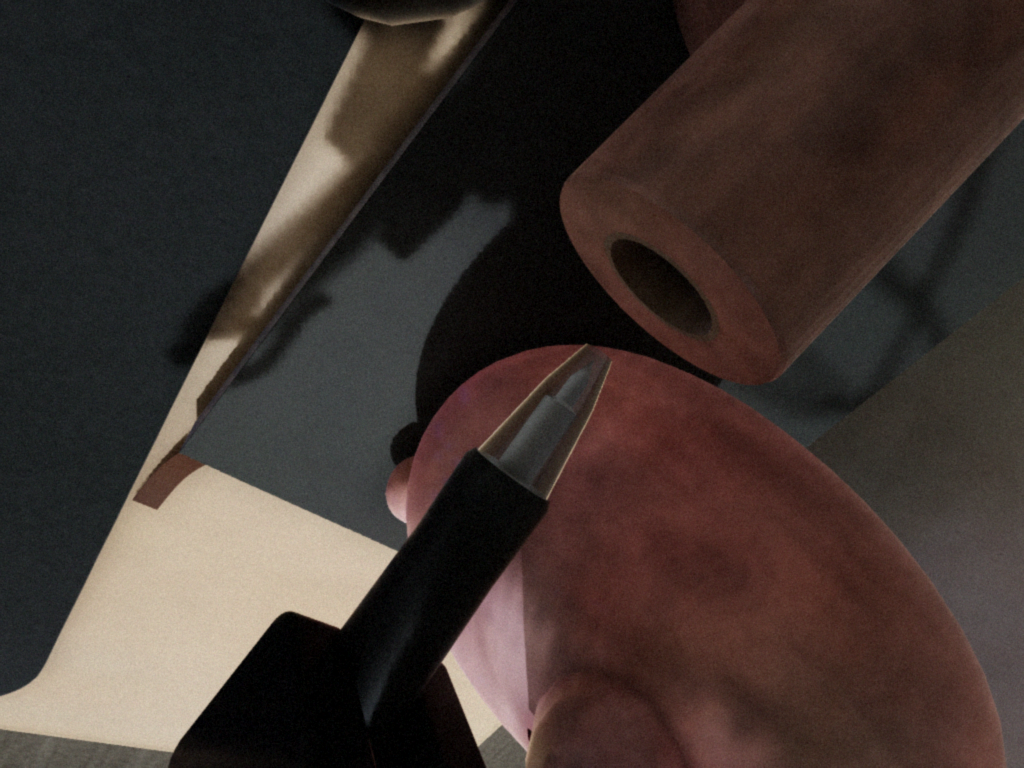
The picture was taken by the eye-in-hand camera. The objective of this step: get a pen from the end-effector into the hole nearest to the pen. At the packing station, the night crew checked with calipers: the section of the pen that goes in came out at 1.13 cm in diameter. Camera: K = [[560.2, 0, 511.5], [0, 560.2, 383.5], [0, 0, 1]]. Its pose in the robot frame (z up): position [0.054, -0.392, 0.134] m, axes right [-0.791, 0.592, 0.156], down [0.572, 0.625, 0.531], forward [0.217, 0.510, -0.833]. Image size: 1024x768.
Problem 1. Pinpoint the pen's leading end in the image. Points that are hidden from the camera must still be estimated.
(598, 352)
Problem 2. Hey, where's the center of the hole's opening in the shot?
(658, 288)
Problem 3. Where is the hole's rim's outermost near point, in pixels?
(677, 269)
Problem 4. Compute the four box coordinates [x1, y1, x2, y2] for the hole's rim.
[610, 239, 712, 335]
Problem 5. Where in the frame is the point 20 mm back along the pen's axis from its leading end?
(496, 496)
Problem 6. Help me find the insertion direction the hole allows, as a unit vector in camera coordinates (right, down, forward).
[0.70, -0.71, 0.06]
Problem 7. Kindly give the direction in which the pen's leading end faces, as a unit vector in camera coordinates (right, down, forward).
[0.58, -0.81, 0.05]
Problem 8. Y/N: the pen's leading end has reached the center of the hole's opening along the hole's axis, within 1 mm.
No
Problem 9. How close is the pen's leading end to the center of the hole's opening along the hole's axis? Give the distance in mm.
11.0 mm
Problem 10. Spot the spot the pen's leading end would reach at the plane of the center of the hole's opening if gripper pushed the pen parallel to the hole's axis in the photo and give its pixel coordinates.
(664, 285)
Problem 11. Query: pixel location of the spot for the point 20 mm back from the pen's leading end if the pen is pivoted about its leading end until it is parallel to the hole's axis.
(476, 478)
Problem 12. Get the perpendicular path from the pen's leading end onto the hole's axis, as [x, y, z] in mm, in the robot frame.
[0.5, 0.9, -1.6]
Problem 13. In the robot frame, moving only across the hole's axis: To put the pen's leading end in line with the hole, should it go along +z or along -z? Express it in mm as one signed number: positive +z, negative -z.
-1.6
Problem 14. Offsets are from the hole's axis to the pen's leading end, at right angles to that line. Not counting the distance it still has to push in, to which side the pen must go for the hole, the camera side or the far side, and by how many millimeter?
To the far side, 1.8 mm.
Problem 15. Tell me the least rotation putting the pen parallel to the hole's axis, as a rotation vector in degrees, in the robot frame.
[2, 4, -7]
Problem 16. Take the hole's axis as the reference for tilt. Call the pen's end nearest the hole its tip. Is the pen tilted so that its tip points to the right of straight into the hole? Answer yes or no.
no
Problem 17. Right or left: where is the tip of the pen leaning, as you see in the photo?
left
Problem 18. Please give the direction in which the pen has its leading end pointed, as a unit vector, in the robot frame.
[-0.91, -0.13, -0.38]
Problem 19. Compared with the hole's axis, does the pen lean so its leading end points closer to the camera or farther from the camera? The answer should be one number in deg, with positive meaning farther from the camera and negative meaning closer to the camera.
-1
